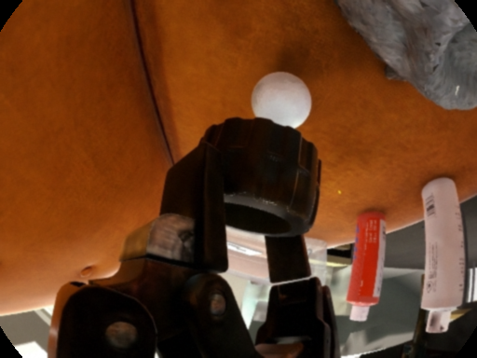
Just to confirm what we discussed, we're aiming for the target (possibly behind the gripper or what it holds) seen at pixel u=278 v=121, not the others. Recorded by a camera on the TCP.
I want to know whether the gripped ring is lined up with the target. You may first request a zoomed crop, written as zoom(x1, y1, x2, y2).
zoom(170, 90, 350, 270)
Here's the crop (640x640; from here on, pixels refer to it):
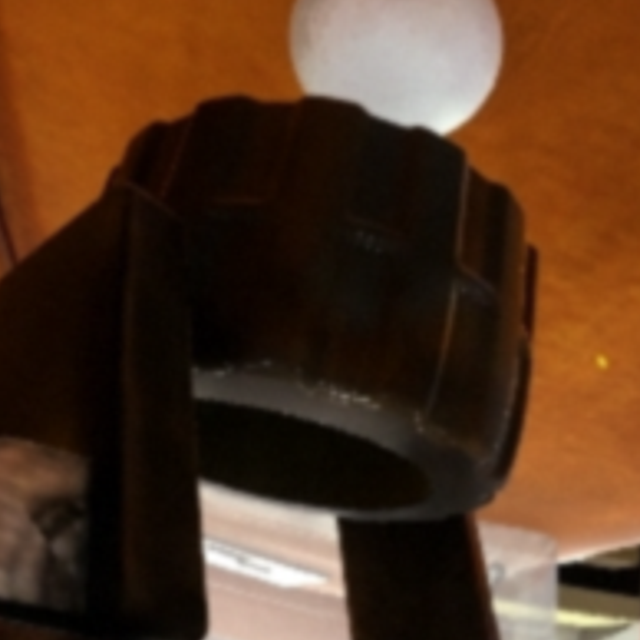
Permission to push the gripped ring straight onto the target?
Not yet. Move the gripped ring 5.6 mm right and 4.2 mm towards the camera. Then slide it straight on.
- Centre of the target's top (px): (384, 110)
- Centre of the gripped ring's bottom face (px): (317, 249)
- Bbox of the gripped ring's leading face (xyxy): [110, 87, 538, 349]
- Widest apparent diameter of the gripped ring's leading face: 435 px
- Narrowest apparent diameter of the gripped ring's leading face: 248 px
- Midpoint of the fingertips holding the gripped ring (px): (268, 347)
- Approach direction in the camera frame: [0.24, -0.87, 0.44]
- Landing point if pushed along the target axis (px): (346, 121)
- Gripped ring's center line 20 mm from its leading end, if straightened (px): (287, 377)
